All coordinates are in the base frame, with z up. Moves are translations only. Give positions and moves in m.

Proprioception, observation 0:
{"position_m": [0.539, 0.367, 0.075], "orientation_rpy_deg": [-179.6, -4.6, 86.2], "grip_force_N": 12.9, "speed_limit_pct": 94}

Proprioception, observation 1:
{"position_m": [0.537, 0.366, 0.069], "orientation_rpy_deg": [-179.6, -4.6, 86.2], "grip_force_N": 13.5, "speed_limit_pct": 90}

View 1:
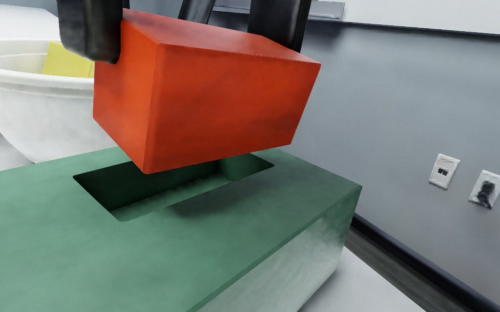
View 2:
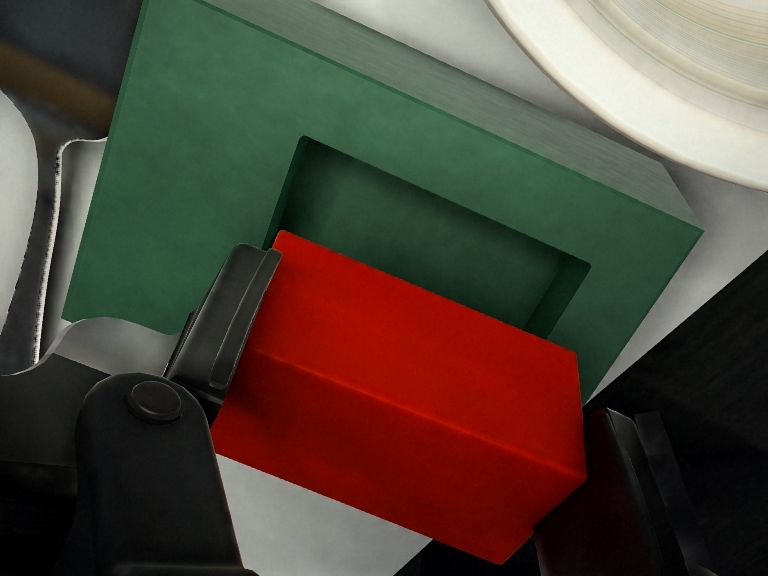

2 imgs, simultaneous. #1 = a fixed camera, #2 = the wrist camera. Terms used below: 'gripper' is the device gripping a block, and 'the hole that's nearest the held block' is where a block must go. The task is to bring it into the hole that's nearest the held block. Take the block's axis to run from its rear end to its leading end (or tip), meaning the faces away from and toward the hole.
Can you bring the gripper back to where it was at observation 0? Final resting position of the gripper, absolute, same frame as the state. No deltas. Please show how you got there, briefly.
Now at [0.537, 0.366, 0.069]
Move by [0.002, 0.001, 0.006]
x: 0.537 + 0.002 = 0.539
y: 0.366 + 0.001 = 0.367
z: 0.069 + 0.006 = 0.075
Answer: [0.539, 0.367, 0.075]
